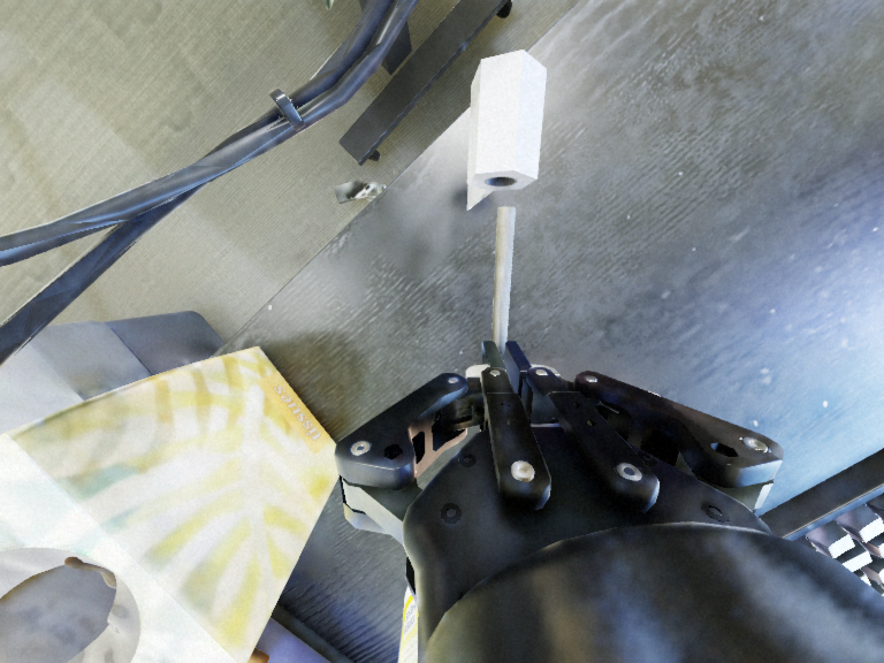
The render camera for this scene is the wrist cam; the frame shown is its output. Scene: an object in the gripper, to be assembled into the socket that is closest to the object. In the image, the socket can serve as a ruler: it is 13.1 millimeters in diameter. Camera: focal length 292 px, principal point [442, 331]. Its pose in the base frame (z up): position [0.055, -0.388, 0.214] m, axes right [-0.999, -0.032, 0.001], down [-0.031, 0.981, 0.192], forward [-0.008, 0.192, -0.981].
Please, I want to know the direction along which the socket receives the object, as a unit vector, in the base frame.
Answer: [0.00, -1.00, 0.00]
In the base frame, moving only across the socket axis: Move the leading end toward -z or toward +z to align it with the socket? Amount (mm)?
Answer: +z, 3.8 mm
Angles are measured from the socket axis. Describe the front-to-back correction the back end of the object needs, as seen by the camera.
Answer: Leaning toward the camera
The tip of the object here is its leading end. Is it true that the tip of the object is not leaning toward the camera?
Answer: No
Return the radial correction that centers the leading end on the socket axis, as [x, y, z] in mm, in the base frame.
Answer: [4.4, 0.0, 3.8]
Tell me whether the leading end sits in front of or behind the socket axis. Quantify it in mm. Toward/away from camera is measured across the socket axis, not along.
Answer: behind, 4.6 mm
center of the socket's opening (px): [500, 181]
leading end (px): [506, 207]
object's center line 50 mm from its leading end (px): [500, 306]
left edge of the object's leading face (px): [497, 207]
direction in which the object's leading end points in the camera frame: [-0.01, -0.94, -0.35]
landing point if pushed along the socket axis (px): [508, 184]
